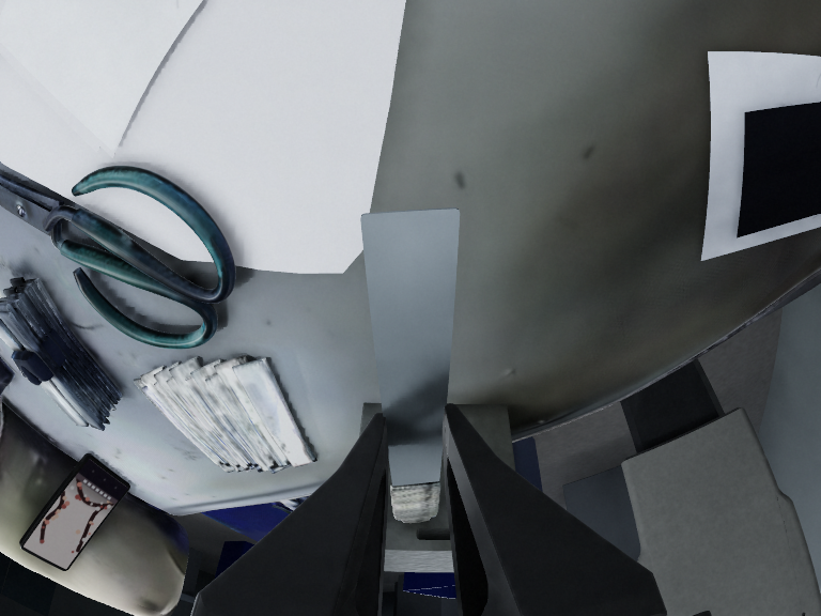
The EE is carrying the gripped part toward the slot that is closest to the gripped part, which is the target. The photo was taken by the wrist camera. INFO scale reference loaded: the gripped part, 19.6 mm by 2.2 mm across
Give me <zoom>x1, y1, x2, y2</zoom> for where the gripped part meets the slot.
<zoom>330, 410, 480, 560</zoom>
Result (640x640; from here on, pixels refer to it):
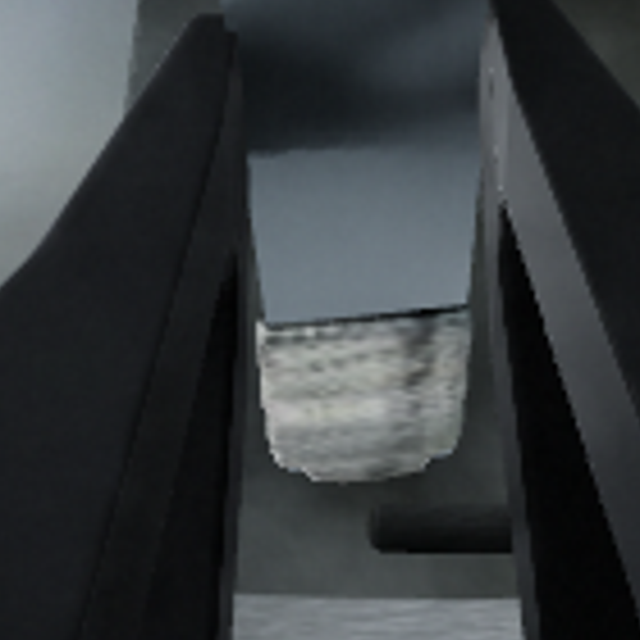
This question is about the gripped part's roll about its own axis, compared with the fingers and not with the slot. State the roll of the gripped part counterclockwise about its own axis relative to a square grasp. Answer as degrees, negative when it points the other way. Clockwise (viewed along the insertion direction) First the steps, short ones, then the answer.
Across its leading end, its midline runs from (311, 477) to (423, 465)
Square in the fingers, that would run from (311, 472) to (423, 470)
So it's rolled about 5° counterclockwise
Answer: 5
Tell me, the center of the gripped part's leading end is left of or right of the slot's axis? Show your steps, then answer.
Leading end at (367, 471), slot at (476, 529)
Gap along the axis ≈ 0.4 mm
Pushed straight in, it lands at (367, 472)
Its miss has a component of 115.2 px left
Scale that way ≈ 9.44 px/mm
Offset = 115.2 / 9.44 = 12.2 mm
Answer: left
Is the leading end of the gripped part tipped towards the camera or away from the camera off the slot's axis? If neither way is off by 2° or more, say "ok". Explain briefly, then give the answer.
If it were straight, the gripped part would be seen about 18° from end-on
It's seen about 19° from end-on
Its rear end leans 19 - 18 = 1° away from the camera, so its leading end points towards the camera
Answer: ok
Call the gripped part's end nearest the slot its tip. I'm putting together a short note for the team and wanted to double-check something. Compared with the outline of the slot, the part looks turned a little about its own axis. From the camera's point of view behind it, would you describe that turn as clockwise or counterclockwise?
Counterclockwise
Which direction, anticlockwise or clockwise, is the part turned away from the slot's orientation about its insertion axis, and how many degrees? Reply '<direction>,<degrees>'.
anticlockwise,8
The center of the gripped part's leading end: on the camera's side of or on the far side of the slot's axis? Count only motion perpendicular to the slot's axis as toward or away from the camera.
far side
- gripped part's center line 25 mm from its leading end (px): (365, 390)
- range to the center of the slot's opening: 19.0 cm
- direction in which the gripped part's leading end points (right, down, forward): [0.02, 0.76, 0.65]
